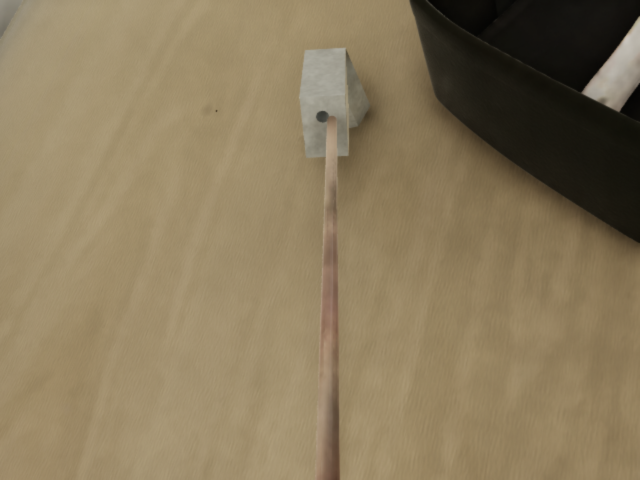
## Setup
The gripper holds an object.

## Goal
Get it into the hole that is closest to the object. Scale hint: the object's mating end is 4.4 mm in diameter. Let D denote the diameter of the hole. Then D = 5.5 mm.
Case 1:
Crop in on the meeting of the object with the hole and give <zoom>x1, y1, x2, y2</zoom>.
<zoom>290, 70, 390, 170</zoom>
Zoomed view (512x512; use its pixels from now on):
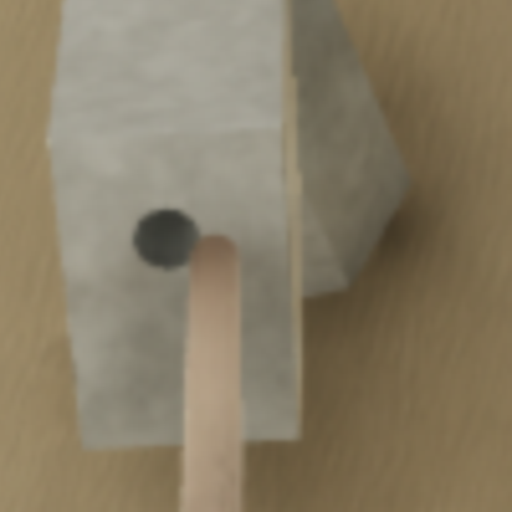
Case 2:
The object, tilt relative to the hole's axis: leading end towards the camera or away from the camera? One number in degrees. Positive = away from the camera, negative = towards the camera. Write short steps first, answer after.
Leading end at (215, 249)
20 mm back along its center line: (213, 411)
If it were straight, that would be at (210, 382)
The difference has a component of 30.7 px away from the camera
At about 11.38 px/mm, that's 30.7 / 11.38 = 2.7 mm
Its back end leans asin(2.7 / 20) = 8° that way, so its leading end points towards the camera
=> -8
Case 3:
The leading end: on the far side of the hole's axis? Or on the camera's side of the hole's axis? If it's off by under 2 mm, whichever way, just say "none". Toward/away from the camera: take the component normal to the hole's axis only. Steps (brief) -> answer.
Leading end at (215, 249), hole at (167, 239)
Gap along the axis ≈ 0.5 mm
Pushed straight in, it lands at (215, 246)
Its miss has a component of 4.4 px away from the camera
Scale that way ≈ 11.12 px/mm
Offset = 4.4 / 11.12 = 0.4 mm
=> none
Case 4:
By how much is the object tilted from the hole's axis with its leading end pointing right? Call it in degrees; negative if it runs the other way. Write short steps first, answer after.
Leading end at (215, 249)
20 mm back along its center line: (213, 411)
If it were straight, that would be at (210, 382)
The difference has a component of 4.4 px right
At about 13.26 px/mm, that's 4.4 / 13.26 = 0.3 mm
Its back end leans asin(0.3 / 20) = 1° that way, so its leading end points left
=> -1
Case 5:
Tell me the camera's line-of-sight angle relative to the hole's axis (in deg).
29
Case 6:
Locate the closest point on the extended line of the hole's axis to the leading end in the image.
(166, 242)
